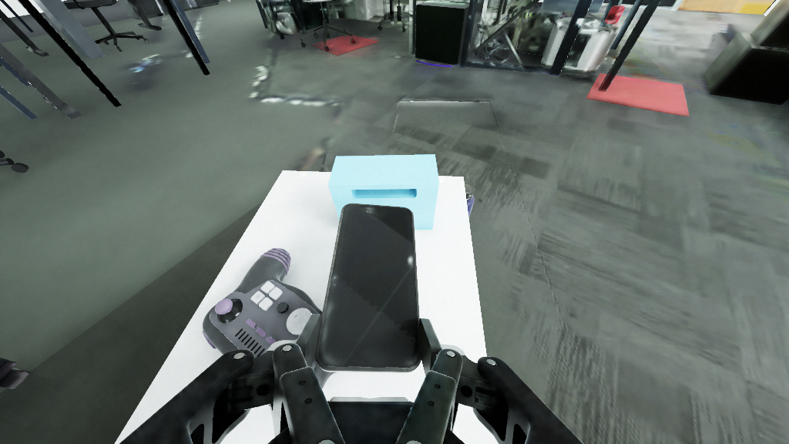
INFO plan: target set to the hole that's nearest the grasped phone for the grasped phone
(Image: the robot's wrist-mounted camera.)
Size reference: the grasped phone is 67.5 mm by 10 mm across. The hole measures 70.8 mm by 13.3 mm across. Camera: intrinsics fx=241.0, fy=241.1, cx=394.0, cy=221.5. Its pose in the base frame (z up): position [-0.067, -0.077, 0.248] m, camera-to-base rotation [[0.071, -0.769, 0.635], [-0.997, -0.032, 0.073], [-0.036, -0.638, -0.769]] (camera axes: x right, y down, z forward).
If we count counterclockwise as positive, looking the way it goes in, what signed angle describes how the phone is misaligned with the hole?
-8°
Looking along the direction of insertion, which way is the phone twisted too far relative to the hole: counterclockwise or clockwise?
clockwise
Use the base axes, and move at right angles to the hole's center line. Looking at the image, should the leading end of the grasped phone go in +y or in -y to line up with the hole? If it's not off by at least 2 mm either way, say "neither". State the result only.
-y
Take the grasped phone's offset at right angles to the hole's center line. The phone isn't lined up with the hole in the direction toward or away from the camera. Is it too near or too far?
Too near
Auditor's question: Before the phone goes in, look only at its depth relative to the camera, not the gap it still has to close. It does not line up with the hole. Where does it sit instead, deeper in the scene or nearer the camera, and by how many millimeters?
Nearer the camera, 12.6 mm
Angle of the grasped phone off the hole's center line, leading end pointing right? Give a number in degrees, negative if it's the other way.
-1
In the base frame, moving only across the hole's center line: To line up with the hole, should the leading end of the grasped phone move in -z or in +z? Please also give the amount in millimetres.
13.2 mm -z
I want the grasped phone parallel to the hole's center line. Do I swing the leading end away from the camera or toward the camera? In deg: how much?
1° away
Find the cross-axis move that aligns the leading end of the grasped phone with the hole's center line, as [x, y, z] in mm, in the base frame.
[0.2, -3.5, -13.2]
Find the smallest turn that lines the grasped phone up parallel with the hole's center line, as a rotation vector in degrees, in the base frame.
[0, 1, -1]
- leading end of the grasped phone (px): [378, 207]
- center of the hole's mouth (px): [384, 193]
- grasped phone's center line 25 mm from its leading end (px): [377, 228]
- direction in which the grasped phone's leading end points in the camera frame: [0.00, -0.78, 0.62]
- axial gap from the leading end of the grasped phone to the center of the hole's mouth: 33.1 mm
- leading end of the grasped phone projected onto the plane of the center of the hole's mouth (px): [380, 184]
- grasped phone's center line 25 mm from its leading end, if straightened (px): [376, 228]
